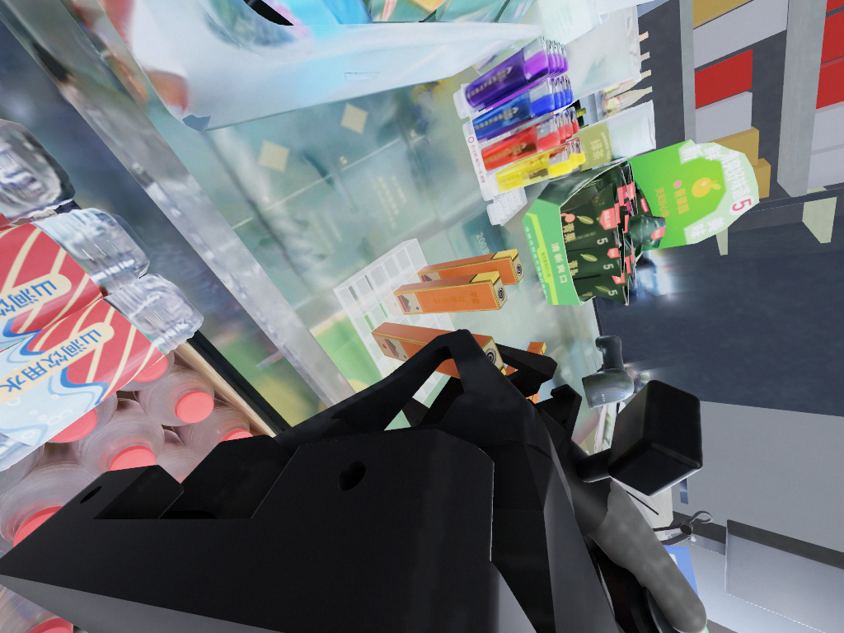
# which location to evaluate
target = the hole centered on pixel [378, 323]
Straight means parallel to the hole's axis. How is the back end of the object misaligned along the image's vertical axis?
Tilted down
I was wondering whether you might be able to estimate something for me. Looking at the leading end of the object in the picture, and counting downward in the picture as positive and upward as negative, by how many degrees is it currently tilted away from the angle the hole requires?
-5°
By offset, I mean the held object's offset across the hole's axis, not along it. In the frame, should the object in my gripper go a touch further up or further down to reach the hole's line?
up
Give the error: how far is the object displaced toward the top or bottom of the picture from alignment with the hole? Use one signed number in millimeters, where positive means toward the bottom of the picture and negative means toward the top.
+9.0 mm
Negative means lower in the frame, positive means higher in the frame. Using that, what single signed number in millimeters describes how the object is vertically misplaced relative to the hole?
-9.0 mm
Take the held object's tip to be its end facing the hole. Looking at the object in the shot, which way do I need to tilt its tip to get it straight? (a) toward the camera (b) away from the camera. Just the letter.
a
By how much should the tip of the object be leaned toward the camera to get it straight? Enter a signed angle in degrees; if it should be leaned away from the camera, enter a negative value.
12°
